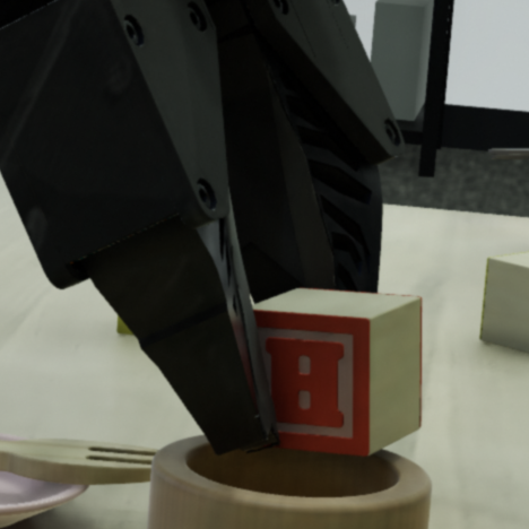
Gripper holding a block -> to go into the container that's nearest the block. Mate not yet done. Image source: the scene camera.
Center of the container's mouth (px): (292, 466)
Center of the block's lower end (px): (332, 436)
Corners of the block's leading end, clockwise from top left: (240, 444), (298, 417), (421, 428), (368, 456)
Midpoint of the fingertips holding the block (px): (323, 401)
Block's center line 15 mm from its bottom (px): (332, 367)
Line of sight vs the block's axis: 78°
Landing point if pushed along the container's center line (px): (330, 450)
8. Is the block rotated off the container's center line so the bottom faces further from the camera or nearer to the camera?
Nearer
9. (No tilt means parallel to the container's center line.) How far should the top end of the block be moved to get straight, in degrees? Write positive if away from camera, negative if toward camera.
-2°
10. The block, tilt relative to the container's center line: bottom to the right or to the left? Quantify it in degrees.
5° right
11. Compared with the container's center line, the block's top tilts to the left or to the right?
Left
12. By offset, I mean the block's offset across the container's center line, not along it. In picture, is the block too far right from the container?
Yes
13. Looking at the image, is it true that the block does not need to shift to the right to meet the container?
Yes
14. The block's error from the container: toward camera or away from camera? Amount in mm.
Away from camera, 15.7 mm.
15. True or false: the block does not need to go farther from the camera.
True
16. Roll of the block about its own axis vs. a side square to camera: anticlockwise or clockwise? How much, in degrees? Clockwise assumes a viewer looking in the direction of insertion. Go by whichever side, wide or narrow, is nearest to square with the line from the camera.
23° clockwise
